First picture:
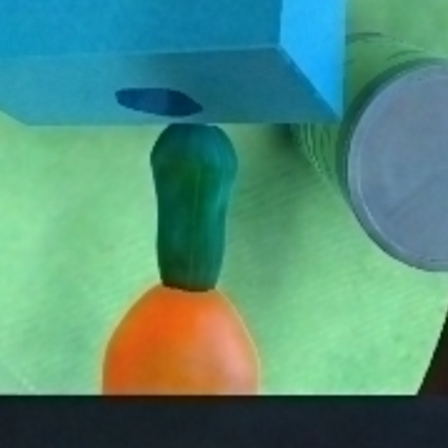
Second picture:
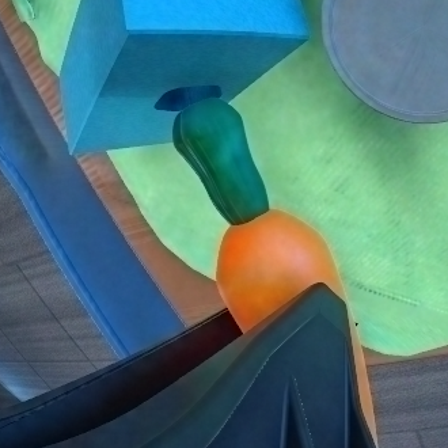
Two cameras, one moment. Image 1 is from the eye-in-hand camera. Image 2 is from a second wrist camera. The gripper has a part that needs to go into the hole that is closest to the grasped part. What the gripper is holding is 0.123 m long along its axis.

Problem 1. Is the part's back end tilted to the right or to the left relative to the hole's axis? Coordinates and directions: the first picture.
right
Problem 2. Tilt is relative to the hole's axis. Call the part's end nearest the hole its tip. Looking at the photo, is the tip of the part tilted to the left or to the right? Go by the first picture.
To the left.
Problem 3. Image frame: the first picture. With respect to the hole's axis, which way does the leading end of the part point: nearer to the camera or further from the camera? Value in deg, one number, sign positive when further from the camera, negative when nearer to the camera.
-15.3
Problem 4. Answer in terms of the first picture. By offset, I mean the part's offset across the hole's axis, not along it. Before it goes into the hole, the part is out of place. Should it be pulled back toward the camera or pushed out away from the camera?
Pushed out
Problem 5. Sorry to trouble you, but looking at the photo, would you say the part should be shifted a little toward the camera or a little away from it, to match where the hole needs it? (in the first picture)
away
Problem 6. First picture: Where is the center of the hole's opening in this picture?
[159, 102]
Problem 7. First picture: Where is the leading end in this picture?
[194, 123]
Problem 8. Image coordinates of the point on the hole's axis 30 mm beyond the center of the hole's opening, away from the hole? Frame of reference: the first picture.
[136, 253]
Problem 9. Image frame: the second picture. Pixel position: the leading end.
[195, 104]
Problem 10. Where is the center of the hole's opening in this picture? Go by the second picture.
[188, 98]
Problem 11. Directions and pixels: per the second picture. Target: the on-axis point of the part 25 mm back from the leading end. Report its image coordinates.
[239, 199]
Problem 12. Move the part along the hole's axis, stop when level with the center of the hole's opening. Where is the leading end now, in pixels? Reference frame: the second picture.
[190, 82]
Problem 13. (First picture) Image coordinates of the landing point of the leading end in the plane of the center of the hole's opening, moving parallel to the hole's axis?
[198, 95]
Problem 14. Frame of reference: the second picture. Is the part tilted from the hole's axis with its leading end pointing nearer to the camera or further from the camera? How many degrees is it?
9.7° nearer
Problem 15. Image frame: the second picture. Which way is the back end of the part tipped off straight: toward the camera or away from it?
The back end is tipped away from the camera.
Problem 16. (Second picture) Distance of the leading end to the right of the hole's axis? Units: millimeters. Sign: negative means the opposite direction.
+1
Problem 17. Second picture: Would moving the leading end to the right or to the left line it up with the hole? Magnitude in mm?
1 mm left
